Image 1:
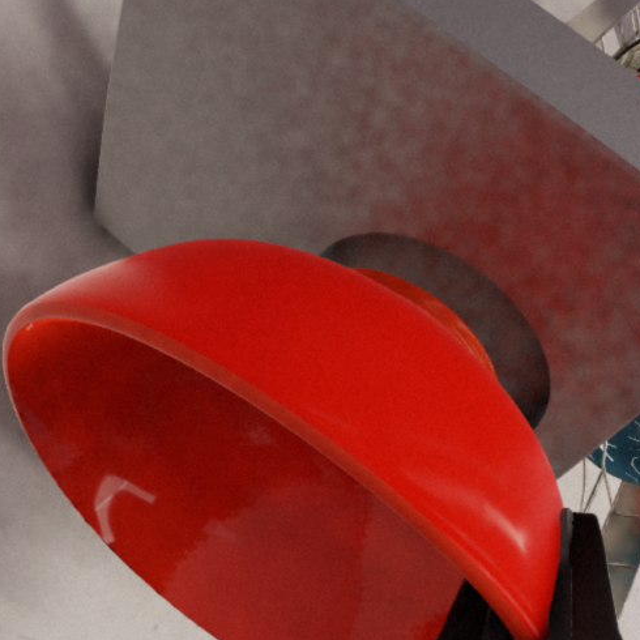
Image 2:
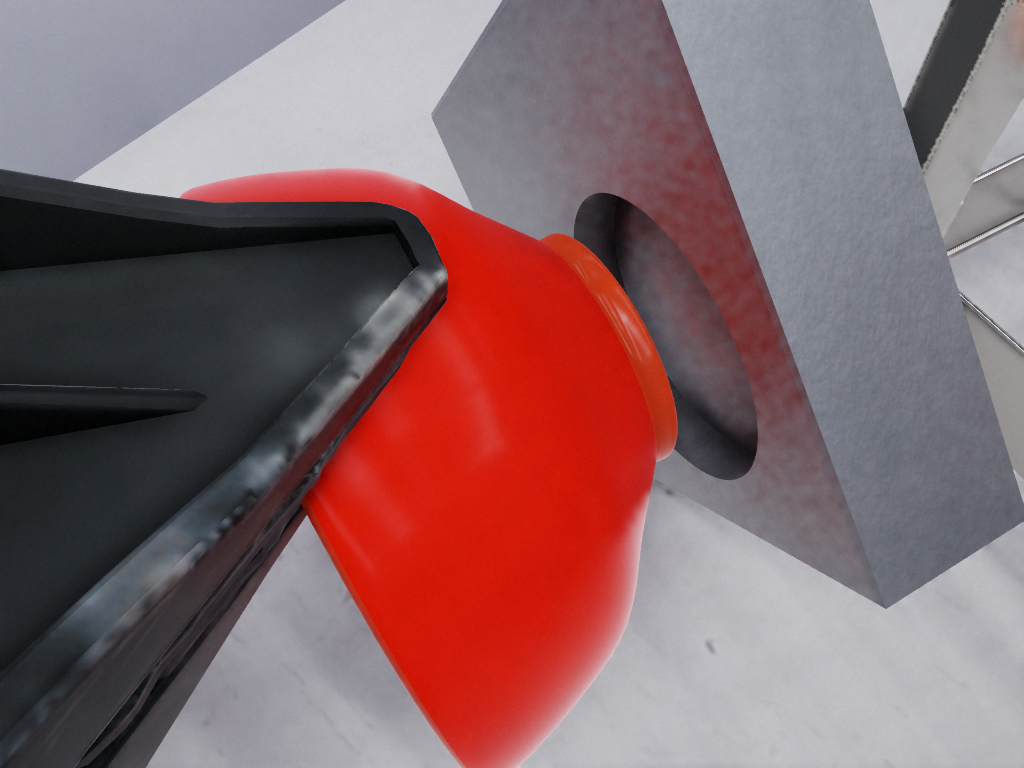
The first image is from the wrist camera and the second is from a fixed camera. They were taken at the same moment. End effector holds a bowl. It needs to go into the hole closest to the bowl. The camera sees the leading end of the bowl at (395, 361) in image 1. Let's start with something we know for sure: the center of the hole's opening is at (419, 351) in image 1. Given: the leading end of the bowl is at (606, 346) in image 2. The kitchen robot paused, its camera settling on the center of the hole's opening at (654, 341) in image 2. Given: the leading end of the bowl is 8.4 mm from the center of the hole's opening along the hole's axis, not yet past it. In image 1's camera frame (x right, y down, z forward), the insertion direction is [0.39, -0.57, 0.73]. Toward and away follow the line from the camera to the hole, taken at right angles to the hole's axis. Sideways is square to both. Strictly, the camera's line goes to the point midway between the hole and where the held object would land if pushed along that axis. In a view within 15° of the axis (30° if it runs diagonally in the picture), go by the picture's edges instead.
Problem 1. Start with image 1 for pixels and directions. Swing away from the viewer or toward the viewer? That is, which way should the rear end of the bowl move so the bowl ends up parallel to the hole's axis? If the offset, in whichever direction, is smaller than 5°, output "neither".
neither
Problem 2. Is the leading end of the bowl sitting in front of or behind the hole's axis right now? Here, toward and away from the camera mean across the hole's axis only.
in front
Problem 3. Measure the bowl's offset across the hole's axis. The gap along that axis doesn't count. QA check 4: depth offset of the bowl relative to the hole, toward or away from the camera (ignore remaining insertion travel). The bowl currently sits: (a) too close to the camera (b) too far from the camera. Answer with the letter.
a
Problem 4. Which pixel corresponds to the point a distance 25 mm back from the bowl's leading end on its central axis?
(334, 443)
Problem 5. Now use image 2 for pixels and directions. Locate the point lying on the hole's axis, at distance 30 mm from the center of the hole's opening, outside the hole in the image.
(522, 410)
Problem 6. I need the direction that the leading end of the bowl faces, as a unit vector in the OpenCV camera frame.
[0.87, -0.45, 0.18]
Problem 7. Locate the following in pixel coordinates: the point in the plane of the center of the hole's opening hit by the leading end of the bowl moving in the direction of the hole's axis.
(642, 327)
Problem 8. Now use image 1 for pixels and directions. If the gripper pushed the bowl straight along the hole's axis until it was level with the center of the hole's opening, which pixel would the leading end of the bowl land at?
(413, 337)
